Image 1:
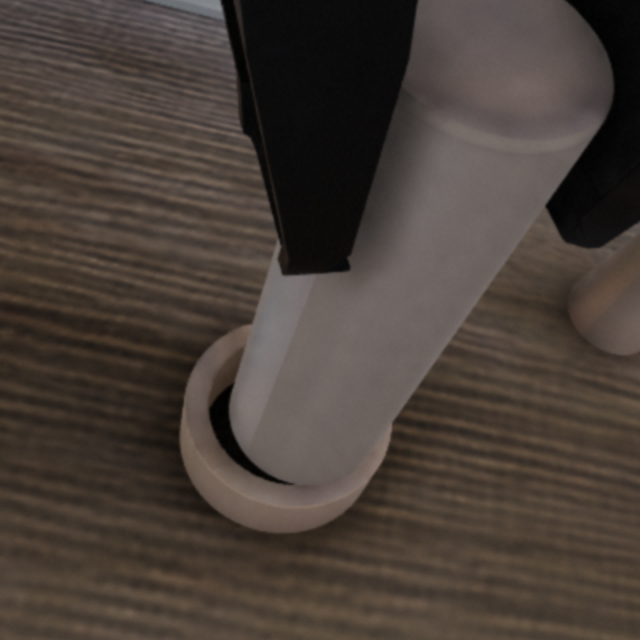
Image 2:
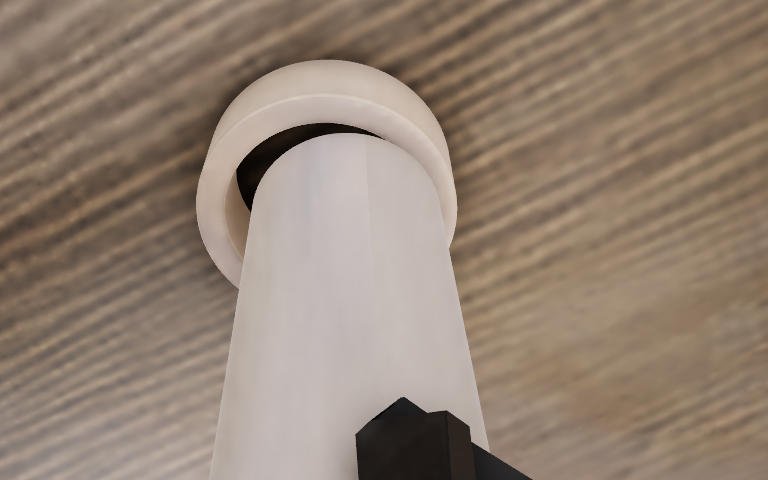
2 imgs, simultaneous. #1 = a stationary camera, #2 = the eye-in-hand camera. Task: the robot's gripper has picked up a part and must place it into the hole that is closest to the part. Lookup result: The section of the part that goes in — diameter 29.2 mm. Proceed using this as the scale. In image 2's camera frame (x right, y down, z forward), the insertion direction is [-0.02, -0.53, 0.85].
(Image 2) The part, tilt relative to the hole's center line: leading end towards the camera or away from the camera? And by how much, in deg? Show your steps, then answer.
Leading end at (346, 218)
50 mm back along its center line: (350, 445)
If it were straight, that would be at (339, 449)
The difference has a component of 4.5 px towards the camera
At about 6.73 px/mm, that's 4.5 / 6.73 = 0.7 mm
Its rear end leans asin(0.7 / 50) = 1° that way, so its leading end points away from the camera
Answer: 1° away

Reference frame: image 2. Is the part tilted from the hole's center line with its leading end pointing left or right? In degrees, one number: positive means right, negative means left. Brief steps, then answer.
Leading end at (346, 218)
50 mm back along its center line: (350, 445)
If it were straight, that would be at (339, 449)
The difference has a component of 10.6 px right
At about 9.2 px/mm, that's 10.6 / 9.2 = 1.2 mm
Its rear end leans asin(1.2 / 50) = 1° that way, so its leading end points left
Answer: -1

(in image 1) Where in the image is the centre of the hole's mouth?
(291, 406)

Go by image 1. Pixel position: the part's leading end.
(304, 414)

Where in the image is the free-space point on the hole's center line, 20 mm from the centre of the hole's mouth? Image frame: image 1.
(311, 354)

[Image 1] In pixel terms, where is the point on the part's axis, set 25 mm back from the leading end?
(336, 349)

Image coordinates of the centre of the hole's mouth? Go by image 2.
(327, 217)

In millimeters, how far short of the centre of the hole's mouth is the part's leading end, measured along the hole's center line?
0.5 mm

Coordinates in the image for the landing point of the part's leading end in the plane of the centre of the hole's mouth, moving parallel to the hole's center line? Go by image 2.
(346, 216)

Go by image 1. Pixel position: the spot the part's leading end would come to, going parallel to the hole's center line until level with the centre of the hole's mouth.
(304, 415)
